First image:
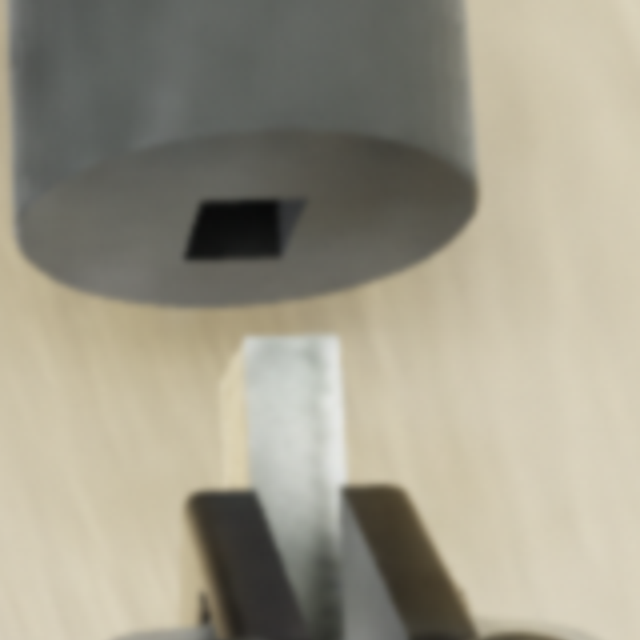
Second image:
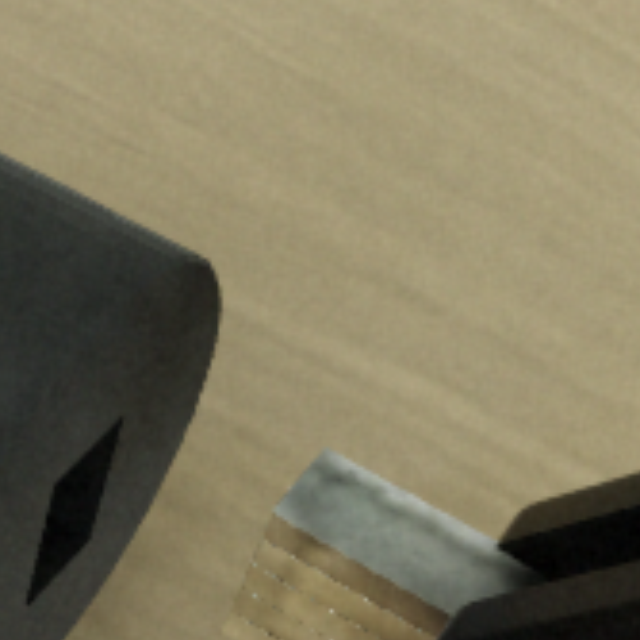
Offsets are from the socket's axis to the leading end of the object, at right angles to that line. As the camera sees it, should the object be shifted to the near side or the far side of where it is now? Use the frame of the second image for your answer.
the far side
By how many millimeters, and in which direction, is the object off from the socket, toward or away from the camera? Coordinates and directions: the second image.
5.0 mm toward the camera
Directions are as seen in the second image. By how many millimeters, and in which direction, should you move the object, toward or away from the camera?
5.0 mm away from the camera
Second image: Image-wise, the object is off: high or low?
High
